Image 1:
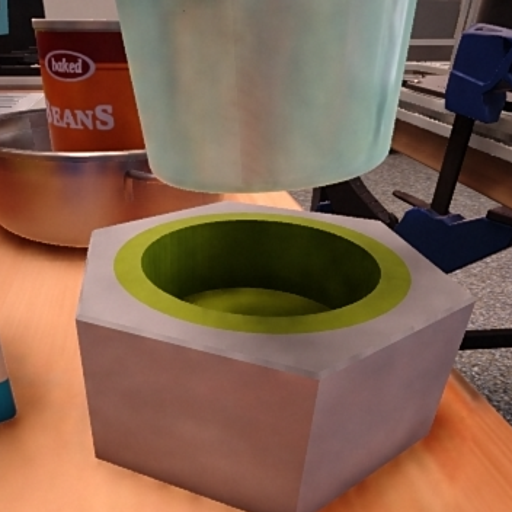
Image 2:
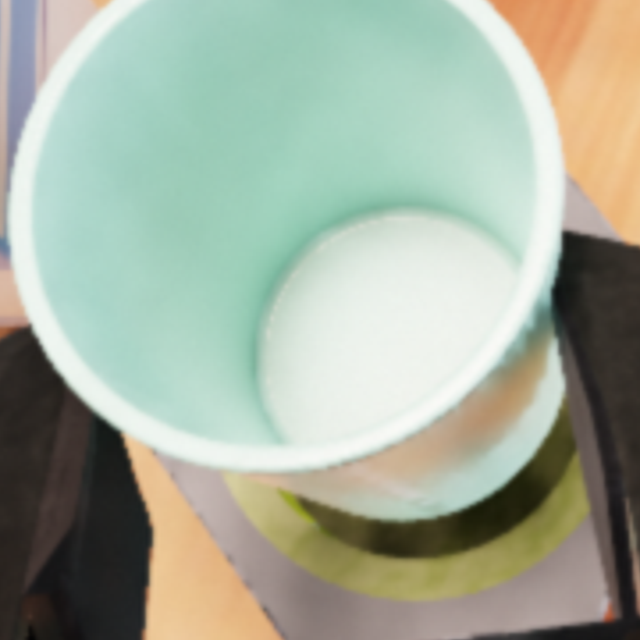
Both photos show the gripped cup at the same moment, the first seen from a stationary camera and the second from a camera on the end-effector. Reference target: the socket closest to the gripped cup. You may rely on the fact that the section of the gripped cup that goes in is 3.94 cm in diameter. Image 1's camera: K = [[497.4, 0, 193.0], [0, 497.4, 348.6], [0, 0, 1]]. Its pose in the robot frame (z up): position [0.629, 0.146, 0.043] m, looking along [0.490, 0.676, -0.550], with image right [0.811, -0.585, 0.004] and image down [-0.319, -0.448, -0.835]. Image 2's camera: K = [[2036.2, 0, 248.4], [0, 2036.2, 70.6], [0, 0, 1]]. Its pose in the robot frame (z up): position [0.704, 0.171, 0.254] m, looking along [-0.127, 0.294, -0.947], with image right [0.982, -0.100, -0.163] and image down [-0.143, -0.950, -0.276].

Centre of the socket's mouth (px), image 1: [258, 258]
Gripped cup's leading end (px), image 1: [265, 165]
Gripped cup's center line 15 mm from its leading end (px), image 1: [263, 59]
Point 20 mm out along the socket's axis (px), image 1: [268, 139]
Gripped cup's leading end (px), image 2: [404, 356]
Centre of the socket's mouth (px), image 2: [412, 380]
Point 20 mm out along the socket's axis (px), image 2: [397, 356]
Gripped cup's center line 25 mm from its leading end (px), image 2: [364, 303]
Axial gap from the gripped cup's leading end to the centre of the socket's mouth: 15.8 mm
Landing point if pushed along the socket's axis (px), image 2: [416, 375]
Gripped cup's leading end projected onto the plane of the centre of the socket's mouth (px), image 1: [258, 256]
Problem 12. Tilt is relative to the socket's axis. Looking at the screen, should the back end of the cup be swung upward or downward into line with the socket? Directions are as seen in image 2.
downward
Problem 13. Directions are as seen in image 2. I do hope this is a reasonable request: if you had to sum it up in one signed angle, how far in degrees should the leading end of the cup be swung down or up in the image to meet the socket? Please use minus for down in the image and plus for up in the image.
+4°
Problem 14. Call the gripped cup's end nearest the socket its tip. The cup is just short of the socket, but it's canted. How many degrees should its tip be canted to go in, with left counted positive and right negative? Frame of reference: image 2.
+4°
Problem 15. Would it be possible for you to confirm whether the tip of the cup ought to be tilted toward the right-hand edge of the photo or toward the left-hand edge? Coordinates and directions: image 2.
It ought to be tilted toward the left-hand edge.
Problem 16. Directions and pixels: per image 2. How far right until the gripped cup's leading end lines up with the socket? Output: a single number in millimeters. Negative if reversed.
-0.4
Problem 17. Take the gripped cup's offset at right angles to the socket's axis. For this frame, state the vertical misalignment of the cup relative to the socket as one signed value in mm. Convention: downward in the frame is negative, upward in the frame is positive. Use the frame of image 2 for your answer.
+0.7 mm
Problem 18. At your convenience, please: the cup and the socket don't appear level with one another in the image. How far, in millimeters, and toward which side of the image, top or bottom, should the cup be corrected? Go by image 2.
Toward the bottom, 0.7 mm
